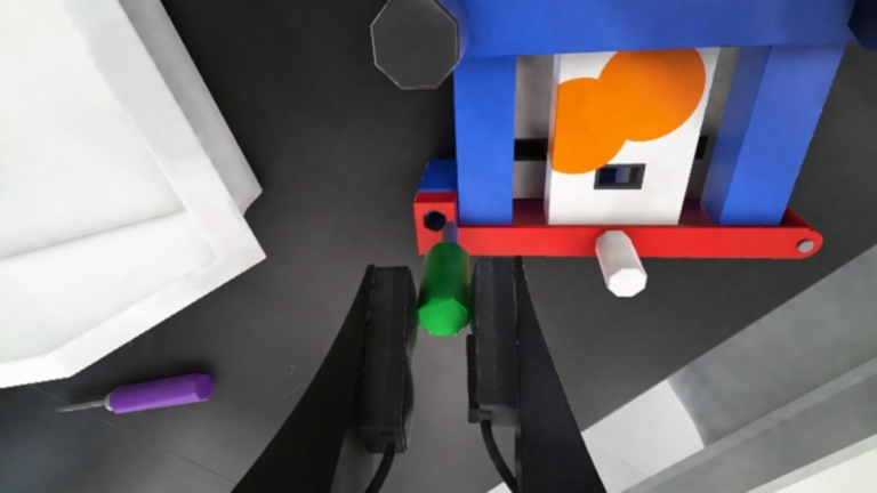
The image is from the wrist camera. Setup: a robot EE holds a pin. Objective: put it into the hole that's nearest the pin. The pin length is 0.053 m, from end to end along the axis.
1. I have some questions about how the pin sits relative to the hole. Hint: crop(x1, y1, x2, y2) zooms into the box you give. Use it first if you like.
crop(390, 160, 510, 280)
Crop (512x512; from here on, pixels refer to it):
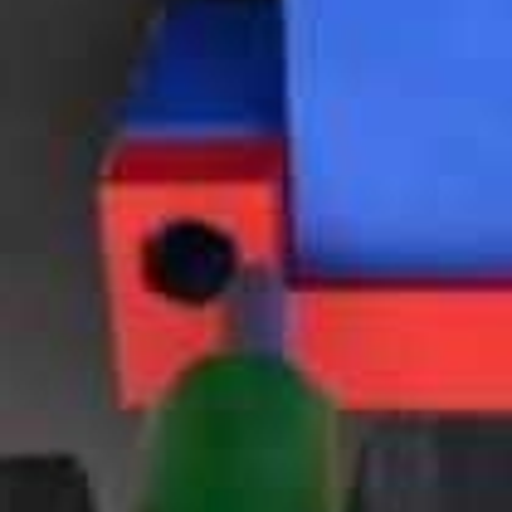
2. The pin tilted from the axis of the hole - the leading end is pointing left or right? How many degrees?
Left, 3 degrees
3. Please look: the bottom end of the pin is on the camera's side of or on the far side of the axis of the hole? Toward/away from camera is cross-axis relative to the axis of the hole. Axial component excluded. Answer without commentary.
Camera's side
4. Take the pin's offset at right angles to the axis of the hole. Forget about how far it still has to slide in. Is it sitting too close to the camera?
Yes
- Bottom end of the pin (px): [257, 273]
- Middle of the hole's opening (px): [190, 260]
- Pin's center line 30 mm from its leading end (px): [240, 471]
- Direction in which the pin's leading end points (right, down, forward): [0.06, -0.53, 0.85]
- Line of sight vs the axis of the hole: 30 degrees
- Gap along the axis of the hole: 9.7 mm
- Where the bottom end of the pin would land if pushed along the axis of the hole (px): [268, 222]
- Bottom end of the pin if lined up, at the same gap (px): [175, 312]
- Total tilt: 3 degrees
